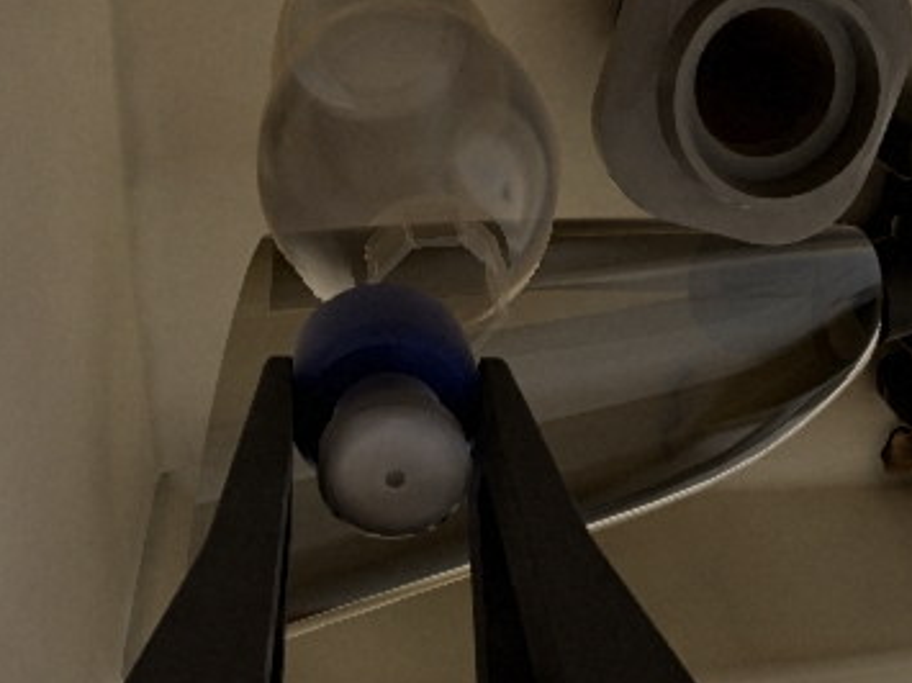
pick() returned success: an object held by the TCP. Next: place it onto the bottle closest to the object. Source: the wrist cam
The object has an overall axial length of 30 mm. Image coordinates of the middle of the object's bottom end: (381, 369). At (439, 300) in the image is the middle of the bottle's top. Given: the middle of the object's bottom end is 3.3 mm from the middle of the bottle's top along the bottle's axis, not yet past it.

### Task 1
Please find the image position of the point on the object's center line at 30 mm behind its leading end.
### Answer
(395, 479)
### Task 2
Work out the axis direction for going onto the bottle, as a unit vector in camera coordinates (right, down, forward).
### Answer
[-0.04, -0.52, 0.85]
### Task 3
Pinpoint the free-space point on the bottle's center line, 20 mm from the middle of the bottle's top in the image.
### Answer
(456, 373)
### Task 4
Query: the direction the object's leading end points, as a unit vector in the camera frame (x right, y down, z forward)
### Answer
[-0.04, -0.44, 0.90]
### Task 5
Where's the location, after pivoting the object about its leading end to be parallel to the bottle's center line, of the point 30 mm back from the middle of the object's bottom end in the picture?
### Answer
(394, 498)
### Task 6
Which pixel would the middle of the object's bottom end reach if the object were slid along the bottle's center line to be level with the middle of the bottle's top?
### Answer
(379, 357)
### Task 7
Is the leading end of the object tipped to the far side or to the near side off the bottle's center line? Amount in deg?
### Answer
far side, 5°
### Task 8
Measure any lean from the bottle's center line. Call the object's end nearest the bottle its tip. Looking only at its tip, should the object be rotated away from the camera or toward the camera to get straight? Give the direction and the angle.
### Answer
Toward the camera, 5°
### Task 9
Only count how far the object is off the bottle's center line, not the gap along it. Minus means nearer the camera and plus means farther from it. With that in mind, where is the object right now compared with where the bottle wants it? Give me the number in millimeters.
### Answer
+8 mm
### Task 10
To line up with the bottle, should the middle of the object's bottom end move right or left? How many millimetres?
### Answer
right, 10 mm
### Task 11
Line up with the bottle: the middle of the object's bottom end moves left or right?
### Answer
right
